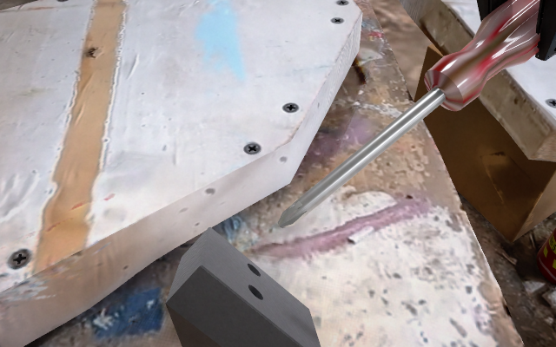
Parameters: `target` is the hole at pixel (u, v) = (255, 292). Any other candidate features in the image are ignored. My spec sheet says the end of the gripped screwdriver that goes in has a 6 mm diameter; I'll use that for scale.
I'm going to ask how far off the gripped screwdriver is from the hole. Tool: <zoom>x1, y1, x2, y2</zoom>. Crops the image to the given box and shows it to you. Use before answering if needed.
<zoom>180, 130, 380, 330</zoom>
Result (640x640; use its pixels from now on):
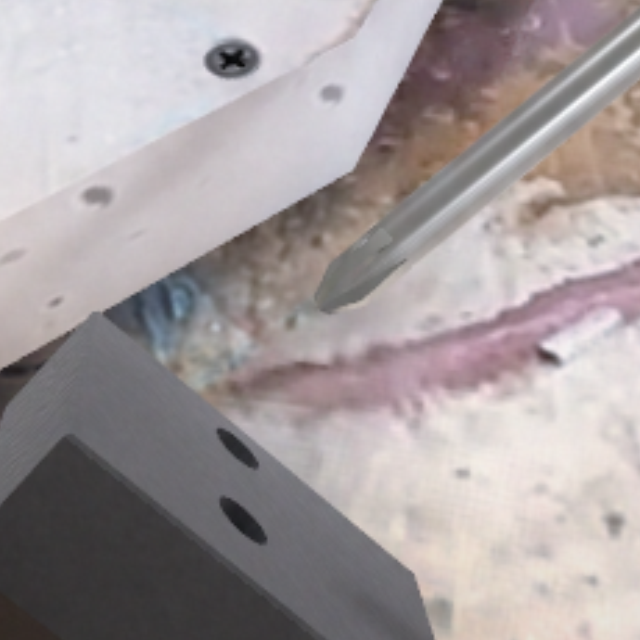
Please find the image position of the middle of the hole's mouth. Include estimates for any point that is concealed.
(243, 520)
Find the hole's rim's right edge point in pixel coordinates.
(266, 543)
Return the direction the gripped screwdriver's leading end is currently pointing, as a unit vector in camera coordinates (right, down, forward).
[-0.77, 0.62, -0.12]
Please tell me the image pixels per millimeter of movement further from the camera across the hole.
3.0
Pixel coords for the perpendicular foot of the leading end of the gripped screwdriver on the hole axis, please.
(380, 374)
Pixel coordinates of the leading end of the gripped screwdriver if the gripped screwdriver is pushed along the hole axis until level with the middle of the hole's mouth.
(187, 449)
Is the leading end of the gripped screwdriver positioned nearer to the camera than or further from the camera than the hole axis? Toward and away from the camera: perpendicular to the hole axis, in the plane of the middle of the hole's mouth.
Further
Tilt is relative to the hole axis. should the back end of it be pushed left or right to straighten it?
left
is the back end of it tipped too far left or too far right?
right
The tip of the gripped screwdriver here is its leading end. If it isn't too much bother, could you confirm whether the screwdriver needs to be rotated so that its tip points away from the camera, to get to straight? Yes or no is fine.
Yes
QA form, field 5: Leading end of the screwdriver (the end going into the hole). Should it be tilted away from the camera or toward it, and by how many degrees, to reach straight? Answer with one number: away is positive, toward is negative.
13°
